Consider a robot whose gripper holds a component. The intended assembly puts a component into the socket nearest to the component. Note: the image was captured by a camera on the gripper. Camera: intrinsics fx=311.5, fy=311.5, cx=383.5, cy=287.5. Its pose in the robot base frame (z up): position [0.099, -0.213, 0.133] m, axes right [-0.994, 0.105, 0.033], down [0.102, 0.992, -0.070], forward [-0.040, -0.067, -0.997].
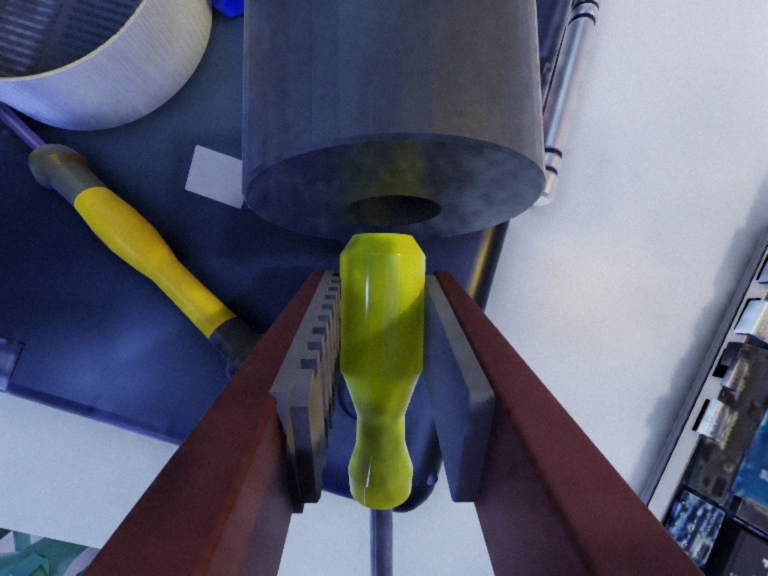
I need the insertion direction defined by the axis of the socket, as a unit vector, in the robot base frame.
[-0.09, -1.00, 0.00]

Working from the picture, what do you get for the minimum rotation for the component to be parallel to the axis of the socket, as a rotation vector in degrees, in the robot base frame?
[7, -1, 1]

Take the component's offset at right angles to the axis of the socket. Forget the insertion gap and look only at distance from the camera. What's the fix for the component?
Move it toward the camera.

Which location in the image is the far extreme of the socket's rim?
(391, 225)

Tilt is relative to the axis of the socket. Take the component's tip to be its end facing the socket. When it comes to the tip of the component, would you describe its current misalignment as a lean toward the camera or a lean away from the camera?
Toward

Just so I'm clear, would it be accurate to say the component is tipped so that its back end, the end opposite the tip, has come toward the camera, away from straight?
No

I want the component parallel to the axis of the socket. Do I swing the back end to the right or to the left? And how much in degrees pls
1 degree right

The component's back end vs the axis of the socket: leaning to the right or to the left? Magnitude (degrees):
1 degree left

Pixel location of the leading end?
(382, 235)

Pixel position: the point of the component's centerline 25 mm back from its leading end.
(382, 347)

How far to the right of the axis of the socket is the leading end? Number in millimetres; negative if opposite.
-2.2

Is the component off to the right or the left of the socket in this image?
The left

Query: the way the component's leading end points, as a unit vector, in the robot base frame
[-0.11, -0.99, 0.12]

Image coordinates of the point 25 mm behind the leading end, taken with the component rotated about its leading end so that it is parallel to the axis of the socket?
(384, 350)

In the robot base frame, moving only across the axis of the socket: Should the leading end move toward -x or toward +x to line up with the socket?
-x

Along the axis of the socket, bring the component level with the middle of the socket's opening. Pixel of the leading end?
(382, 215)
